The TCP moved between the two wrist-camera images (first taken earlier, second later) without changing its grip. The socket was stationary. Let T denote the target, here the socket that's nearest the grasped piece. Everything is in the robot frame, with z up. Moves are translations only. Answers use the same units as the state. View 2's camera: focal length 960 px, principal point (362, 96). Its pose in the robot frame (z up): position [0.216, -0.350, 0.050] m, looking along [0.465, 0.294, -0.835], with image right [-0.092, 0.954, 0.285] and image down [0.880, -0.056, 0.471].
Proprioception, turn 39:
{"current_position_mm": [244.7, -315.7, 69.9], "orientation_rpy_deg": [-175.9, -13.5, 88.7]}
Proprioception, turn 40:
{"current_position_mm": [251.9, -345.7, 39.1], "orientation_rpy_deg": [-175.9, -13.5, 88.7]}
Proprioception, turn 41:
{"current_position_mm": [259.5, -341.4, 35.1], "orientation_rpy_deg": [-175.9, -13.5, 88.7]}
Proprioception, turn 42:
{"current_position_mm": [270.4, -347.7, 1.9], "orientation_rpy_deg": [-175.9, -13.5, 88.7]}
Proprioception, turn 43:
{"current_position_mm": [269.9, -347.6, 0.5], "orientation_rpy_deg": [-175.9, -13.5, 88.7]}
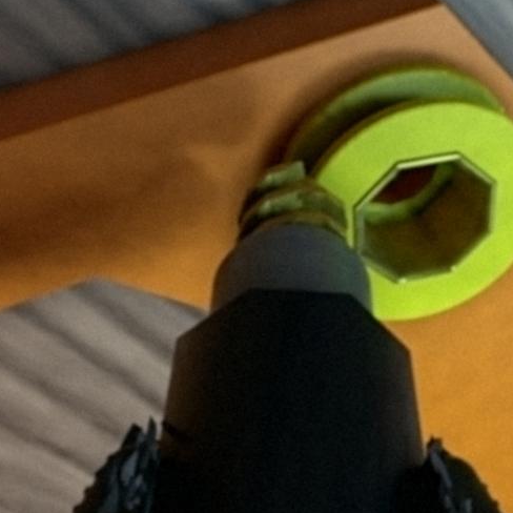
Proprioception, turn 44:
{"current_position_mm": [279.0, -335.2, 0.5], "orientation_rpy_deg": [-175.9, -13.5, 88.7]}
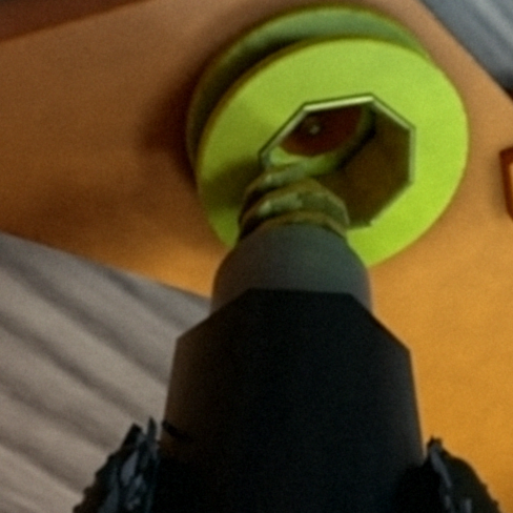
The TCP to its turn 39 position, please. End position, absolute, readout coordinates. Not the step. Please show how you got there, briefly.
Now at [279.0, -335.2, 0.5]
Move by [-34.3, 19.5, 69.4]
x: 279.0 - 34.3 = 244.7
y: -335.2 + 19.5 = -315.7
z: 0.5 + 69.4 = 69.9
Answer: [244.7, -315.7, 69.9]
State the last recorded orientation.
[-175.9, -13.5, 88.7]
